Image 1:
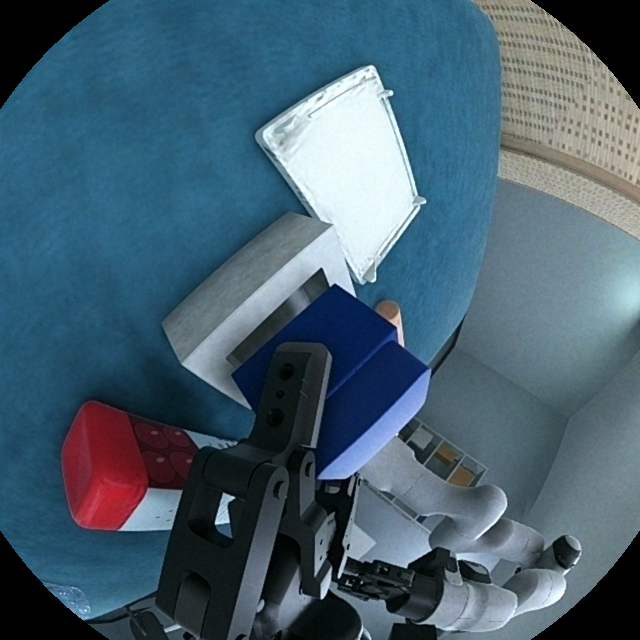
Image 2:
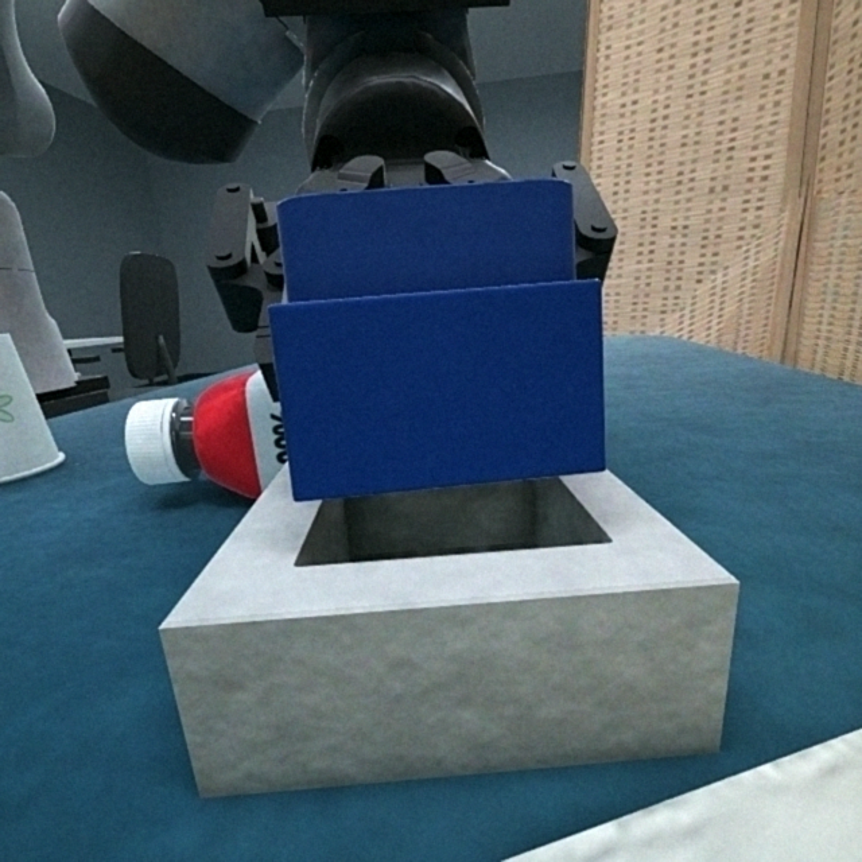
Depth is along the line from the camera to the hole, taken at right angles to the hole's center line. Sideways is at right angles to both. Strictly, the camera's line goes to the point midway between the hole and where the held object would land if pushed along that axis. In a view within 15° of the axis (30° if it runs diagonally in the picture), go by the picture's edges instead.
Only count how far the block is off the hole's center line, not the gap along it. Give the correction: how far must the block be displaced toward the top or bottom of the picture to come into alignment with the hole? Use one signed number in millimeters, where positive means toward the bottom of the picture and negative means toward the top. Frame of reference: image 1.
-2.9 mm
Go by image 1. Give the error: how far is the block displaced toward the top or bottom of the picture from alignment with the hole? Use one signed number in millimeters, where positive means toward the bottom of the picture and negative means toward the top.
+2.9 mm
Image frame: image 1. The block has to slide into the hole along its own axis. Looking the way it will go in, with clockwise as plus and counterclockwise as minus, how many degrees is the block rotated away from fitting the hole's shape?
-2°
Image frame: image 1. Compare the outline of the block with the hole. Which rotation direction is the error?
Counterclockwise
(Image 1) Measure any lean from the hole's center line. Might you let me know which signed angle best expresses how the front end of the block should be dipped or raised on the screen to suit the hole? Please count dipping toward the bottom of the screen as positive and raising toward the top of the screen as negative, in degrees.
+5°
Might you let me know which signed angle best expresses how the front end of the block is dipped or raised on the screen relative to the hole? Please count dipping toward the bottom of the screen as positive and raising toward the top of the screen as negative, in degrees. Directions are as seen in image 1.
-5°
